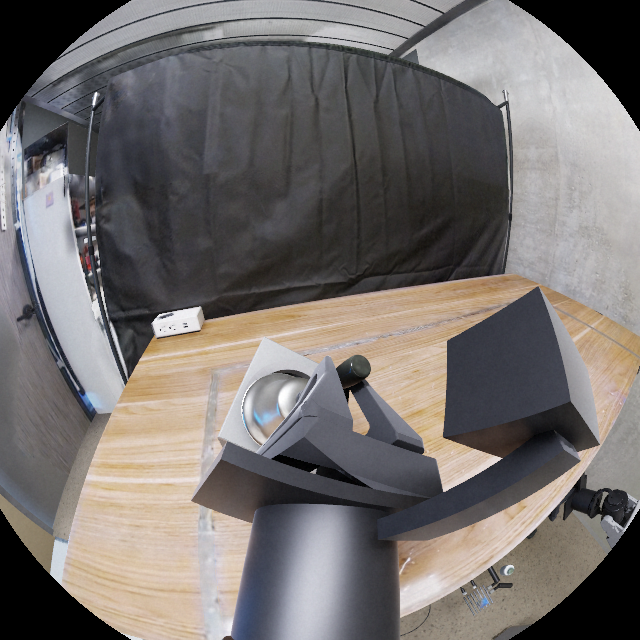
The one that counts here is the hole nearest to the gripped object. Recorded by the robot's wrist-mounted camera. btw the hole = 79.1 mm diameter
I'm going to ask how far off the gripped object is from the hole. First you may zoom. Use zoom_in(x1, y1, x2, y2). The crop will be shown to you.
zoom_in(160, 270, 400, 510)
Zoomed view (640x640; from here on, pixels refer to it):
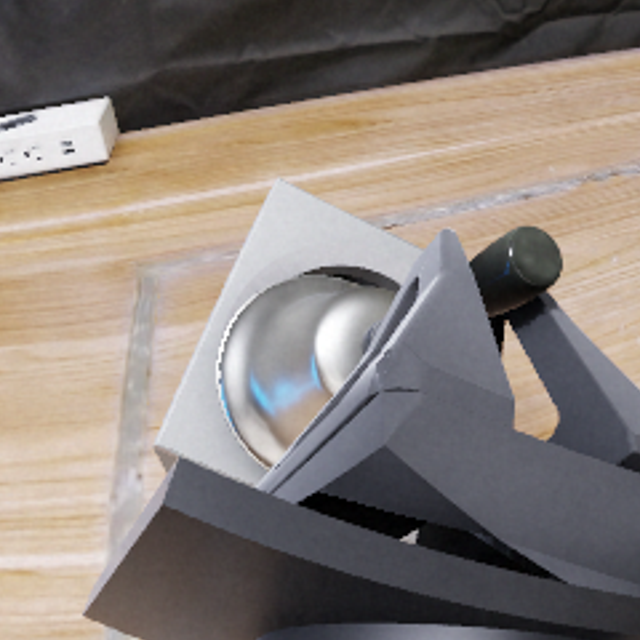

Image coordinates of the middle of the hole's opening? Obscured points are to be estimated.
(351, 367)

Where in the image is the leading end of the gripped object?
(326, 381)

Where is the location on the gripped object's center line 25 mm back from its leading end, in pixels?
(351, 366)

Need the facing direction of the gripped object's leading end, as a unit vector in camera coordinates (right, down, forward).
[-0.45, 0.50, 0.74]

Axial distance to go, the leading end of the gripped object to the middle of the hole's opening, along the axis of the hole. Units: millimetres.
Unclear at this size: about 0 to 20 mm. A closer look would settle it.

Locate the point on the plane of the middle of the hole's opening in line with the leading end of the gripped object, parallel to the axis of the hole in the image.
(321, 383)

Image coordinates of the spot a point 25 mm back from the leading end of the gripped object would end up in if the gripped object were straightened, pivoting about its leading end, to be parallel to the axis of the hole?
(347, 371)

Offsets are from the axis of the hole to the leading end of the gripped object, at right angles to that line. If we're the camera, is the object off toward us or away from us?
toward us

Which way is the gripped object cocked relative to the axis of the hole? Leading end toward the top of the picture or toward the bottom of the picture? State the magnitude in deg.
2 degrees down

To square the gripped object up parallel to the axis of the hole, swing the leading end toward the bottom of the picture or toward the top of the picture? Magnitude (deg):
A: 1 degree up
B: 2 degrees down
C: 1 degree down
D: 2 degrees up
D

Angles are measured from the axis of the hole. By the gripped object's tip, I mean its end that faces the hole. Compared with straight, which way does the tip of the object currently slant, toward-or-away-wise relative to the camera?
Toward the camera

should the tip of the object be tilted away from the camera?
yes
